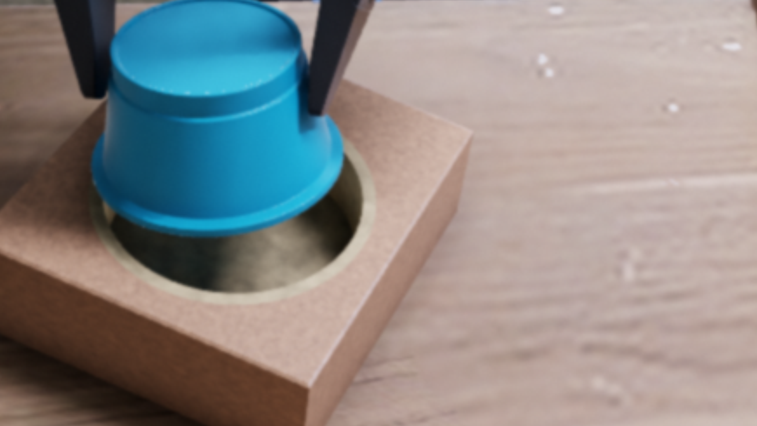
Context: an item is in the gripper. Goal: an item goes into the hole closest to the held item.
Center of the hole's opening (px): [235, 193]
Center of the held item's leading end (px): [219, 158]
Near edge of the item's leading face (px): [213, 237]
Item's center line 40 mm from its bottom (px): [207, 50]
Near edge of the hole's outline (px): [232, 293]
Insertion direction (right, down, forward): [-0.20, 0.67, 0.71]
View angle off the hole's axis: 42 degrees
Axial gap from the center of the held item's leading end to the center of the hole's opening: 8.0 mm
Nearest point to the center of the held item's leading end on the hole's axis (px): [236, 176]
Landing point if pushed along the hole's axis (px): [219, 176]
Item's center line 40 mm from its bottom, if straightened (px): [223, 64]

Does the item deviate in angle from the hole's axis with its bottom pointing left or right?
Right

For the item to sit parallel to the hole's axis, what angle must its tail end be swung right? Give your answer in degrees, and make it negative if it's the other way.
7

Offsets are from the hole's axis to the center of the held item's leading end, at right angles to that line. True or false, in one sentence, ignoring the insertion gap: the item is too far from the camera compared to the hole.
True, it is too far from the camera.

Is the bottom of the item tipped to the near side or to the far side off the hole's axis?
Near side

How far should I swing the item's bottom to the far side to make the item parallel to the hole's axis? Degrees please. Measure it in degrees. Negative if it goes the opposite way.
10

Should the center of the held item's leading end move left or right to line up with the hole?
Right
